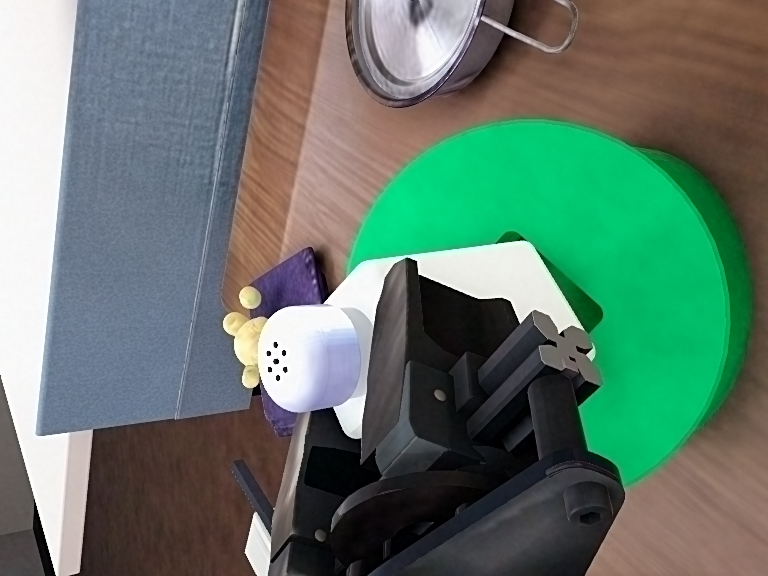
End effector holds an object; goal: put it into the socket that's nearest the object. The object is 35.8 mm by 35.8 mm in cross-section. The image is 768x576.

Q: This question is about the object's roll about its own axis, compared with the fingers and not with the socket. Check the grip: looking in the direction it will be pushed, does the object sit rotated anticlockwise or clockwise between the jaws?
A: It sits rotated clockwise between the jaws.

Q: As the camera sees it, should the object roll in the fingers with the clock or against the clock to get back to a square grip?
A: against the clock

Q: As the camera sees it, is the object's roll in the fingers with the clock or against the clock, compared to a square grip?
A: with the clock

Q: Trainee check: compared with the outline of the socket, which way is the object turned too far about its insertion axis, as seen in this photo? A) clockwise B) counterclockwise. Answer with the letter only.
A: A

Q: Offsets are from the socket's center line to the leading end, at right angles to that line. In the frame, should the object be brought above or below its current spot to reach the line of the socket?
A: Above

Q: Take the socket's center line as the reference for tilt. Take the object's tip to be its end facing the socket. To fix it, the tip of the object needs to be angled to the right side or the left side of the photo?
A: It needs to be angled to the left side.

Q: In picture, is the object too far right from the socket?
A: Yes

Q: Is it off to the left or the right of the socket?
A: right
